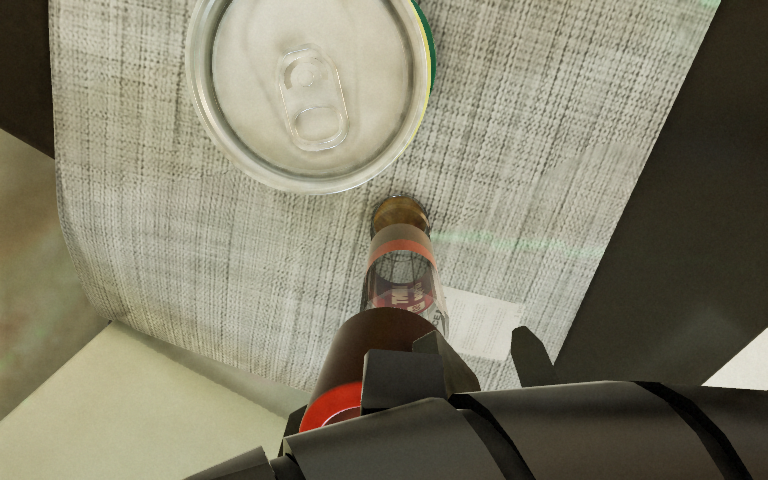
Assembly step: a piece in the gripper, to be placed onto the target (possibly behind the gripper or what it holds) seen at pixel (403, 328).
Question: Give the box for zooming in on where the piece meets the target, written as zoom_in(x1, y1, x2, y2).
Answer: zoom_in(280, 260, 500, 480)
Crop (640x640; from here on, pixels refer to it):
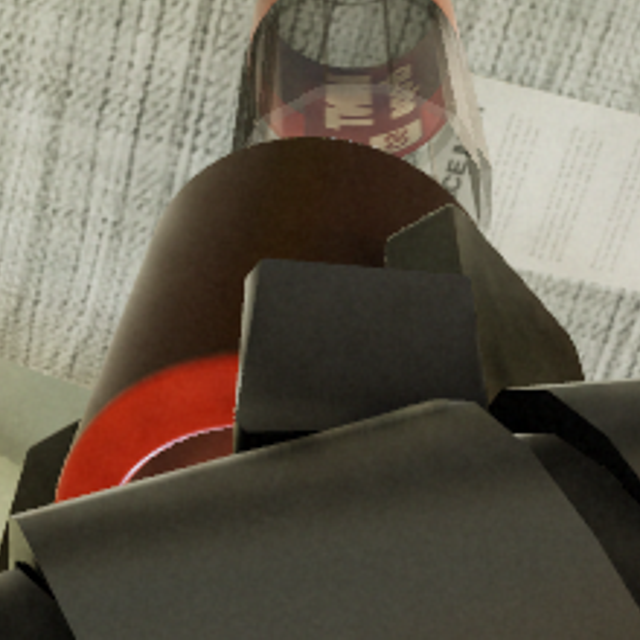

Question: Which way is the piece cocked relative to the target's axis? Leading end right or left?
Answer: Right

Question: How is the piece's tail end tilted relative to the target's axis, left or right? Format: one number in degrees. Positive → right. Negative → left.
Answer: -5

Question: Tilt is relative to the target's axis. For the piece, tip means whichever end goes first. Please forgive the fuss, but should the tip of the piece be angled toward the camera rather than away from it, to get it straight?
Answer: Yes

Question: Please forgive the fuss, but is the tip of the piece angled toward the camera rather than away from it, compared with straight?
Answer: No

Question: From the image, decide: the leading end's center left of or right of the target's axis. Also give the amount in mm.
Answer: Left, 4.7 mm

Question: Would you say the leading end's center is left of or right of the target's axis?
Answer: Left

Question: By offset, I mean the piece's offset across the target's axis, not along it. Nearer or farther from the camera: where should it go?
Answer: farther

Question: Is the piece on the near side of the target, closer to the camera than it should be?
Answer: Yes
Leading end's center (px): [320, 297]
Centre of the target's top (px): [360, 200]
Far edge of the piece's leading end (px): [323, 447]
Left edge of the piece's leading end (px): [144, 289]
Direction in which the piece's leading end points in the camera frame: [0.12, -0.30, 0.95]
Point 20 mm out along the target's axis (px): [364, 300]
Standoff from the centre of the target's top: 20.8 mm
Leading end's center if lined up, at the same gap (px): [364, 304]
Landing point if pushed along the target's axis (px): [322, 193]
